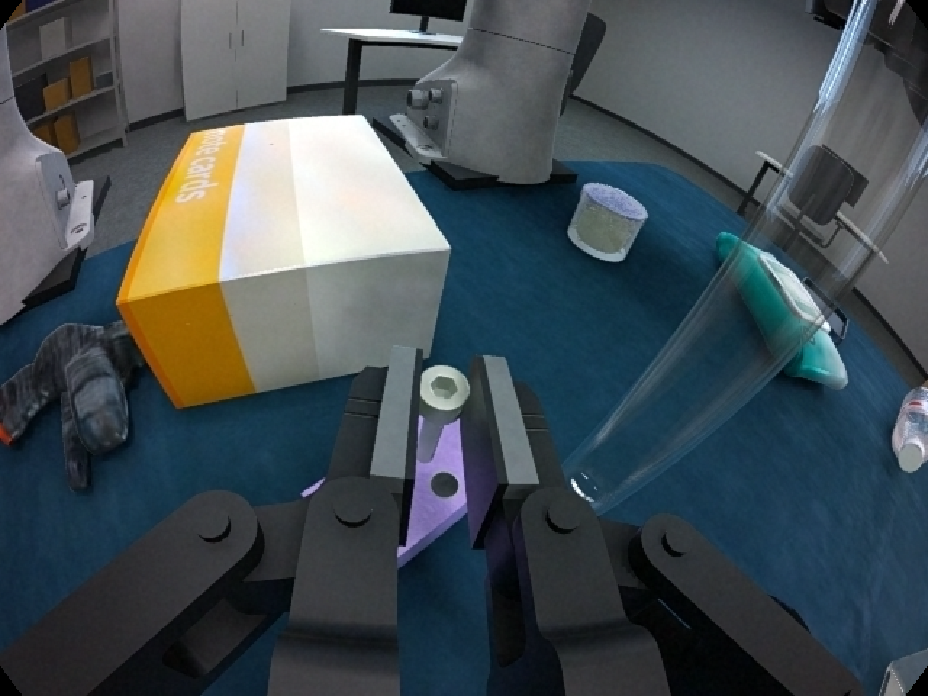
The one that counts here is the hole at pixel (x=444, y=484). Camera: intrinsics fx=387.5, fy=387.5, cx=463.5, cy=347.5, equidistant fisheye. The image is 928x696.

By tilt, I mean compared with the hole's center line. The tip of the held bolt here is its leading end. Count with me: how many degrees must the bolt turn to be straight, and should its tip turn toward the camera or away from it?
4 degrees, toward the camera.

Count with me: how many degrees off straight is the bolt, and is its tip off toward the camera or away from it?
4 degrees, away from the camera.

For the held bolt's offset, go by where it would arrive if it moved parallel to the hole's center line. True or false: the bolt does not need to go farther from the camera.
True

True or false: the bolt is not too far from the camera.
False

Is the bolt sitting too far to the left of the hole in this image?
Yes
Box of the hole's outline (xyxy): [430, 472, 458, 497]
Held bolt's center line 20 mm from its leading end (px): [432, 428]
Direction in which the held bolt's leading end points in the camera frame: [-0.19, 0.60, 0.78]
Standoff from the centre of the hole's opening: 0.0140 m
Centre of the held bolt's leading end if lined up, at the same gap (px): [451, 468]
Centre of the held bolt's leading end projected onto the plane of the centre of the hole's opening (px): [420, 472]
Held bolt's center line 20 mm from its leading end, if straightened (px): [432, 424]
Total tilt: 4 deg
